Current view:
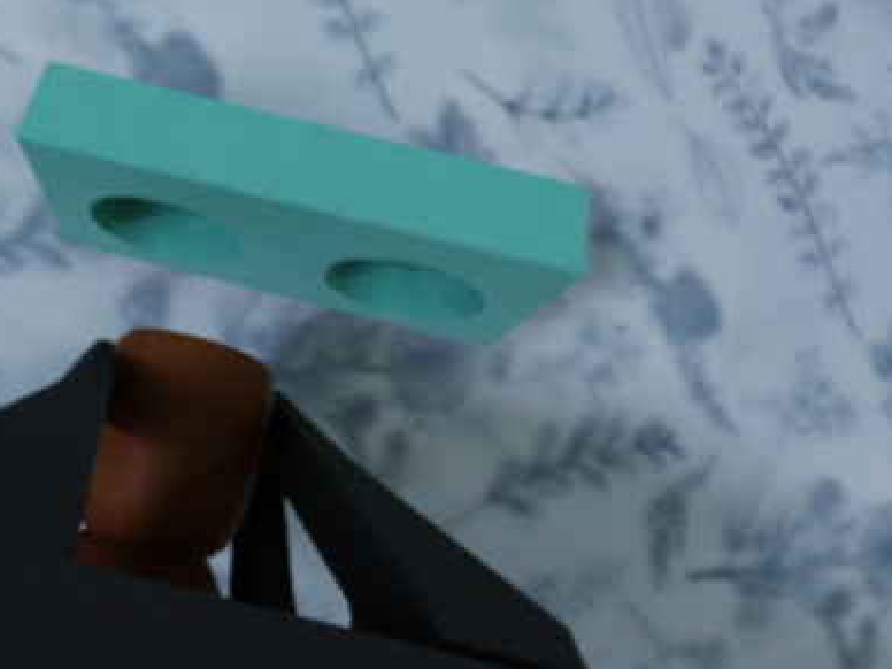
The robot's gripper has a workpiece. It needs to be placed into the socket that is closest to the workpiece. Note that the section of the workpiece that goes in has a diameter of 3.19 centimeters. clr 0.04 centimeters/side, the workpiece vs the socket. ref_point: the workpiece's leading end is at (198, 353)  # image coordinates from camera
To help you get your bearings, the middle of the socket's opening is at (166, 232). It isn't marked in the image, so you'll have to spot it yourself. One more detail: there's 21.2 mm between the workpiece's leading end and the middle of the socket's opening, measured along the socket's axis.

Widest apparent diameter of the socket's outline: 159 px
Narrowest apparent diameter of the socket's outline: 52 px
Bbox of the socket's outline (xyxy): [89, 196, 242, 264]
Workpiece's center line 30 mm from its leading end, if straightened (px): (149, 530)
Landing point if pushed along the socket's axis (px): (227, 249)
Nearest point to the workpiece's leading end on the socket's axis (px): (132, 335)
